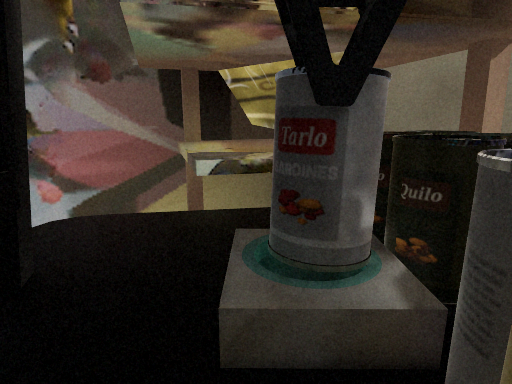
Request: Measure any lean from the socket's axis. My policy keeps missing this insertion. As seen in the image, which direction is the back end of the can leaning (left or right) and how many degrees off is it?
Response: Right, 2 degrees
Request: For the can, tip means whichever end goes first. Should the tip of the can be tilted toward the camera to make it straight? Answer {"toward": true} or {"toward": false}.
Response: {"toward": false}
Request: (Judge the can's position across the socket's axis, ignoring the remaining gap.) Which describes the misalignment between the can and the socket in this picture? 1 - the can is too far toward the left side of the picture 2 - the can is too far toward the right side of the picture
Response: 2
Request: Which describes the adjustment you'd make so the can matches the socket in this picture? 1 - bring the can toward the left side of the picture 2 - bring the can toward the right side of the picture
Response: 1
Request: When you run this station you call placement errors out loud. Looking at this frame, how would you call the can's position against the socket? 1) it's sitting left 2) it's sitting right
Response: 2
